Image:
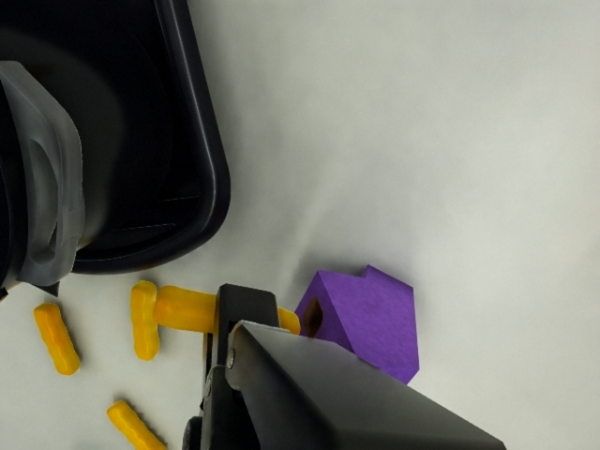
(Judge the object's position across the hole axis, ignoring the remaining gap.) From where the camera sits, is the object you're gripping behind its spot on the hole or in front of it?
In front

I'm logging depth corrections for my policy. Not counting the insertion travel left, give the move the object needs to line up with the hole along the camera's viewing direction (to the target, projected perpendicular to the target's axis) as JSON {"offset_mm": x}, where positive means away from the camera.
{"offset_mm": 6.9}

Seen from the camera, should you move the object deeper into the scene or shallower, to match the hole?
Deeper

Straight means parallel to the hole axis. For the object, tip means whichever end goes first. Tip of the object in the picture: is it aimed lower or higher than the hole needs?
lower

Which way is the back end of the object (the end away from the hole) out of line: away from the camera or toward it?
Away from the camera

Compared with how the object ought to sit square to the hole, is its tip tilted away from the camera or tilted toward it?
Toward it

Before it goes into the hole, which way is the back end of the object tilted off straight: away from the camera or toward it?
The back end is tilted 5° away from the camera.

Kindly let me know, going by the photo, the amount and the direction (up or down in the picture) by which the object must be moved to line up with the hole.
Up, 5.7 mm

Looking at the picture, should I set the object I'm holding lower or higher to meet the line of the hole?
higher

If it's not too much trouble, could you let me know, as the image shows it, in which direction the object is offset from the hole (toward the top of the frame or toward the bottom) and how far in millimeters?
Toward the bottom of the frame, 5.7 mm
